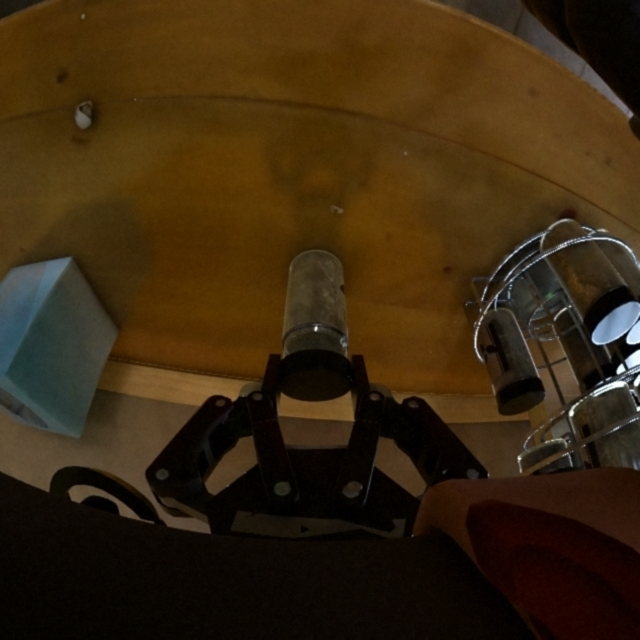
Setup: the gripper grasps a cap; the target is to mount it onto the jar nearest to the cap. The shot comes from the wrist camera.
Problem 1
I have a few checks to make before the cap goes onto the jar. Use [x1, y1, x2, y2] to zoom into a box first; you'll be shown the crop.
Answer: [250, 300, 370, 420]
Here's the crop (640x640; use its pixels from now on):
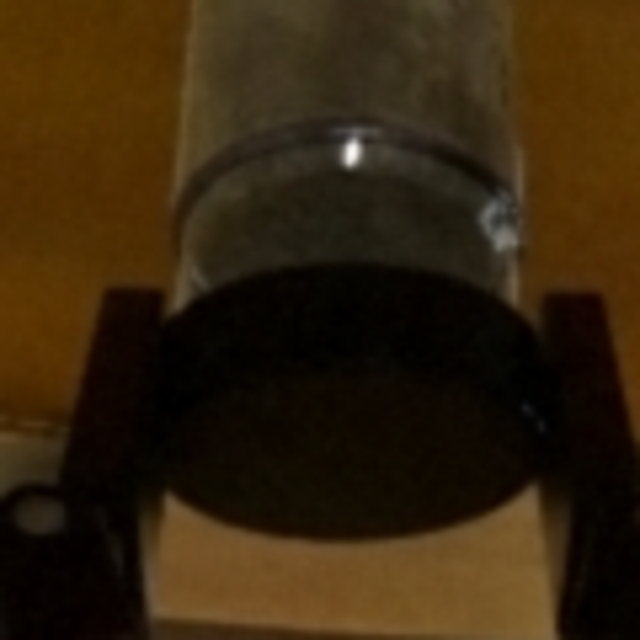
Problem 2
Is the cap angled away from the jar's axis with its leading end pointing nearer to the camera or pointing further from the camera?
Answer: nearer
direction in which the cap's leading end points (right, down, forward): [-0.02, -0.79, 0.61]
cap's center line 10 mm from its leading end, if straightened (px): [345, 442]
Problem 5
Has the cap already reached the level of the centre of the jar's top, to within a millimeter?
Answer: no
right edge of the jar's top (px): [518, 324]
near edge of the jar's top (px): [348, 217]
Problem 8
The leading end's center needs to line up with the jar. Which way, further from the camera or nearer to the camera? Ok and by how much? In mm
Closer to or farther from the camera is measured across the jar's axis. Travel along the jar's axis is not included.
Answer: further, 2.4 mm
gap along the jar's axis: 7.7 mm
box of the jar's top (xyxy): [175, 218, 518, 411]
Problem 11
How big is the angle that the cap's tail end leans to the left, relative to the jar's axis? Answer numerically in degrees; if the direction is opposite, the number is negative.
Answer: -1.4
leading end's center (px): [346, 366]
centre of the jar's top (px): [346, 322]
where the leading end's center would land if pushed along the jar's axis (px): [347, 311]
